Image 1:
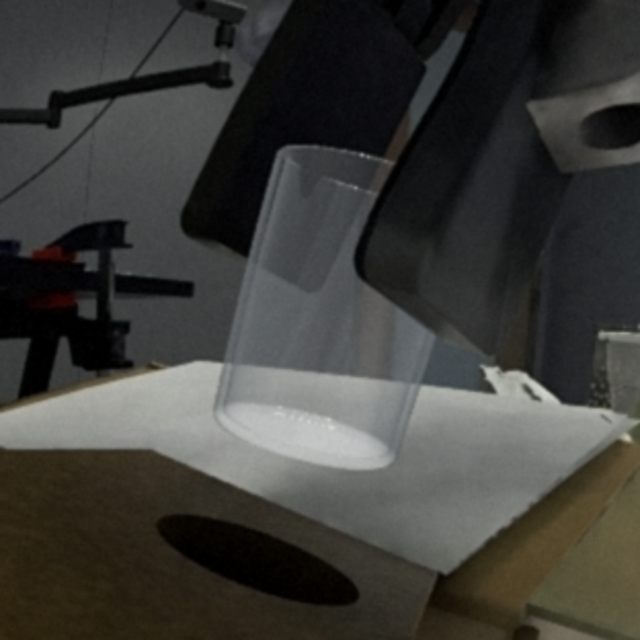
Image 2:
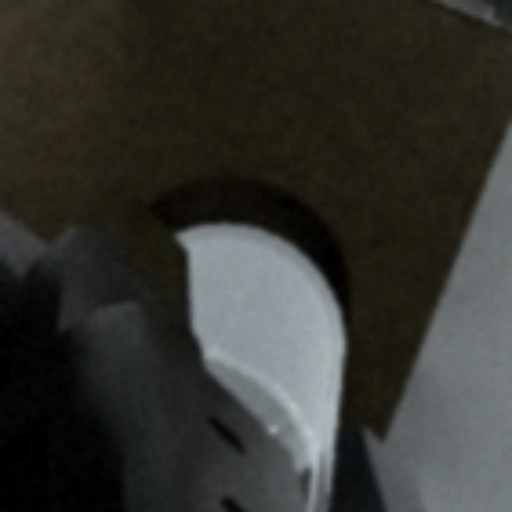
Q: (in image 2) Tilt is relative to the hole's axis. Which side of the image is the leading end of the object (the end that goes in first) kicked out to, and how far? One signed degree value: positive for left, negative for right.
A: -7°
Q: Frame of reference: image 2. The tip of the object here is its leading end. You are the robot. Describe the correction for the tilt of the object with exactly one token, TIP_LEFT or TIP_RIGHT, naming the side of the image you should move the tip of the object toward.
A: TIP_LEFT
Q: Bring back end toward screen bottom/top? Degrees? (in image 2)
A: Toward screen top, 7°
